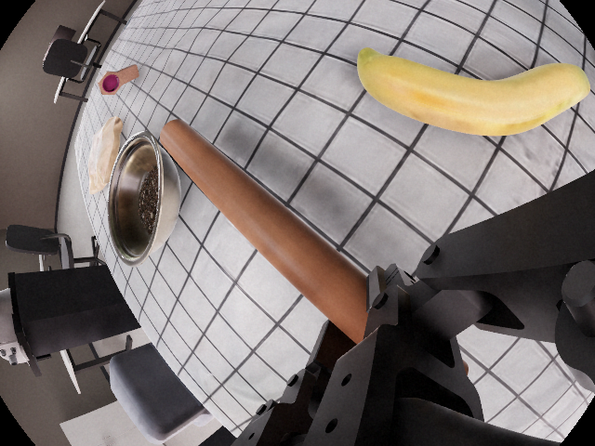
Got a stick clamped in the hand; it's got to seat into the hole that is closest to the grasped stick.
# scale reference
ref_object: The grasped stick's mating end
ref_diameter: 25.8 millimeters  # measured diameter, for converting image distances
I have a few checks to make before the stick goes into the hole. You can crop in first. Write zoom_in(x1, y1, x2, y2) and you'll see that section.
zoom_in(70, 40, 240, 210)
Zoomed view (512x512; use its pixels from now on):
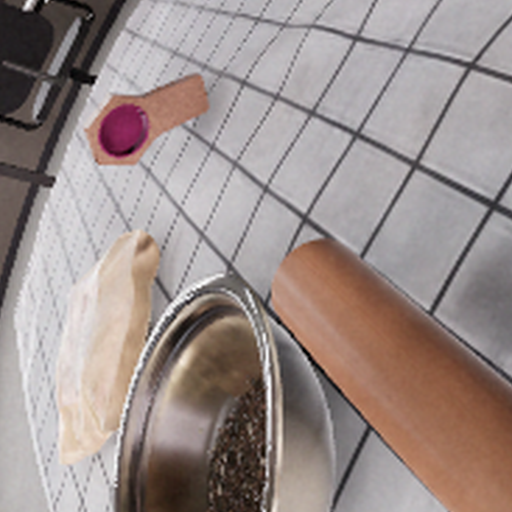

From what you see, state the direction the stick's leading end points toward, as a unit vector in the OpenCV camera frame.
[-0.71, -0.61, 0.36]

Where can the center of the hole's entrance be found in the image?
(124, 131)

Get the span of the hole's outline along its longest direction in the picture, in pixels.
53 px

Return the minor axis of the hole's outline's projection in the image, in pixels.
43 px

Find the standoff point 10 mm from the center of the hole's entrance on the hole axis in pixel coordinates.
(127, 133)

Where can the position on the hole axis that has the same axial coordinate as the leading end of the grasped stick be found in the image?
(305, 261)

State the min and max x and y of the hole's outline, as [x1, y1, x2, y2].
[100, 106, 147, 156]

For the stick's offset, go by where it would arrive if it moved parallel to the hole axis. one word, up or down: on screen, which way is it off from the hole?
down

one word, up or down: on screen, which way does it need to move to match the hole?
up

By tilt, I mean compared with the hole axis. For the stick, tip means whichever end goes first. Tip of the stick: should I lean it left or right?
Left.

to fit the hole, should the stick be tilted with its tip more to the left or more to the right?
left

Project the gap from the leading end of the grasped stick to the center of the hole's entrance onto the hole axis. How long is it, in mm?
Unclear from nearly end-on: probably 229 to 275 mm. A look from the side would settle it.

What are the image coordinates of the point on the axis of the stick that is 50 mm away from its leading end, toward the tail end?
(398, 366)

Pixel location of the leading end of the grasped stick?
(314, 282)
